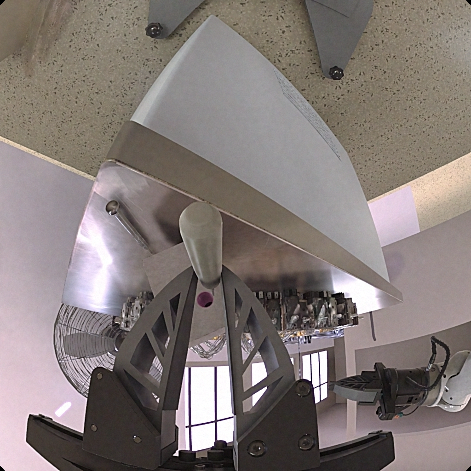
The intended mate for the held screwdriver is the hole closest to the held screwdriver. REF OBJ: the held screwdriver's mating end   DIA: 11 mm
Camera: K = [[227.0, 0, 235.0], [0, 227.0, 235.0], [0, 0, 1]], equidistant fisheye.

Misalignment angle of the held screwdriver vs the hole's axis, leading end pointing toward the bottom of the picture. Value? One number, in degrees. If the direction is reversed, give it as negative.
1

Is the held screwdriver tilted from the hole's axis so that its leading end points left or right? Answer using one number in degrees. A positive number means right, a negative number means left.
-3

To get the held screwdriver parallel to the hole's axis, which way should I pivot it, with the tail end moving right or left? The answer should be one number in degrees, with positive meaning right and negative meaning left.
-3
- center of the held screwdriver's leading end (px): (213, 295)
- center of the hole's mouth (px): (205, 299)
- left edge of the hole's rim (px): (197, 299)
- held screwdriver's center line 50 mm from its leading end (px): (208, 271)
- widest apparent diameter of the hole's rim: 16 px
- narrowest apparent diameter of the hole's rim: 15 px
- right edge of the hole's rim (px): (212, 299)
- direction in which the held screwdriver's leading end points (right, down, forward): [-0.05, 0.48, 0.88]

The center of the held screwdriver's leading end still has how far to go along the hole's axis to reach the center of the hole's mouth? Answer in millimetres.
Hard to tell when looking along the axis: roughly 0 to 19 mm. A look from the side would settle it.
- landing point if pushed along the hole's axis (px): (215, 299)
